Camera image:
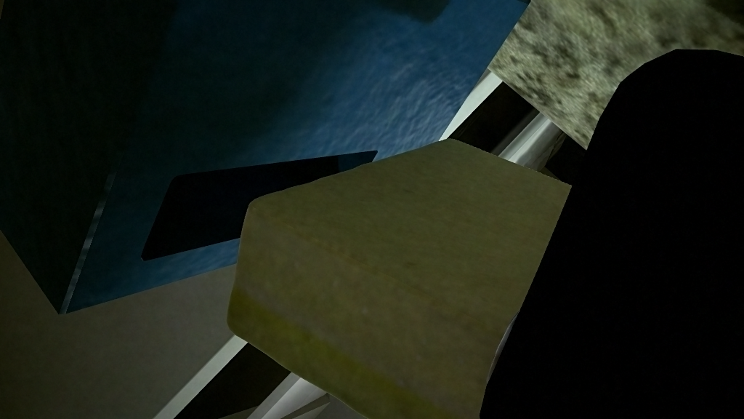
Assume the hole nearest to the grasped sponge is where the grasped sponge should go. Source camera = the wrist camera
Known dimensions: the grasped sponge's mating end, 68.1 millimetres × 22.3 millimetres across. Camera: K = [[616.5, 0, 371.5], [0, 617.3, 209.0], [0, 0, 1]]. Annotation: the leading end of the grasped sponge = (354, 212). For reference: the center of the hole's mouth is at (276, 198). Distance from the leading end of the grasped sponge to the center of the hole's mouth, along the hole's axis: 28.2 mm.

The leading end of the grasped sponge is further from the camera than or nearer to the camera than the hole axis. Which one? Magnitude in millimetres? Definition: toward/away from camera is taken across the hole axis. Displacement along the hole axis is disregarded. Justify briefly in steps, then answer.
Leading end at (354, 212), hole at (276, 198)
Gap along the axis ≈ 28.2 mm
Pushed straight in, it lands at (262, 120)
Its miss has a component of 65.7 px nearer to the camera
Scale that way ≈ 2.3 px/mm
Offset = 65.7 / 2.3 = 28.6 mm
Final answer: 28.6 mm nearer
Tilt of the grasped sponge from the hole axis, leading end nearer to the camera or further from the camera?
further
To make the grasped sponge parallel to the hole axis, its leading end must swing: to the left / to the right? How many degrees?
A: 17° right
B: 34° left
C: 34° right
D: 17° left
A
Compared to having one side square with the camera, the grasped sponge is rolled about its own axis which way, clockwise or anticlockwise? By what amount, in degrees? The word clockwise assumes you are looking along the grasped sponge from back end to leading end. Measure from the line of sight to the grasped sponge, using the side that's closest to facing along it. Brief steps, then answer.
Across its leading end, its midline runs from (341, 262) to (368, 158)
Square to the camera, that would run from (328, 265) to (380, 159)
So it's rolled about 26° anticlockwise
Final answer: 26° anticlockwise
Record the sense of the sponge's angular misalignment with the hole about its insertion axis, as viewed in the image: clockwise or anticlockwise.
anticlockwise
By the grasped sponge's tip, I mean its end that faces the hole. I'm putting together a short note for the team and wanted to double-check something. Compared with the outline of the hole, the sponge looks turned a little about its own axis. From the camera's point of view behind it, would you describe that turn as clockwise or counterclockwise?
Counterclockwise
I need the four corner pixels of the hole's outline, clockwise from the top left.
(173, 175), (379, 149), (341, 212), (136, 263)
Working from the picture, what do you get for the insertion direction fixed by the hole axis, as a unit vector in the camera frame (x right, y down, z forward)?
[-0.67, -0.65, 0.35]
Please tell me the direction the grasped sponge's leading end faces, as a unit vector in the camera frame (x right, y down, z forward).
[-0.83, -0.40, 0.40]
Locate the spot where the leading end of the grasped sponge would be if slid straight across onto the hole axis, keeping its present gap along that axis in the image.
(352, 278)
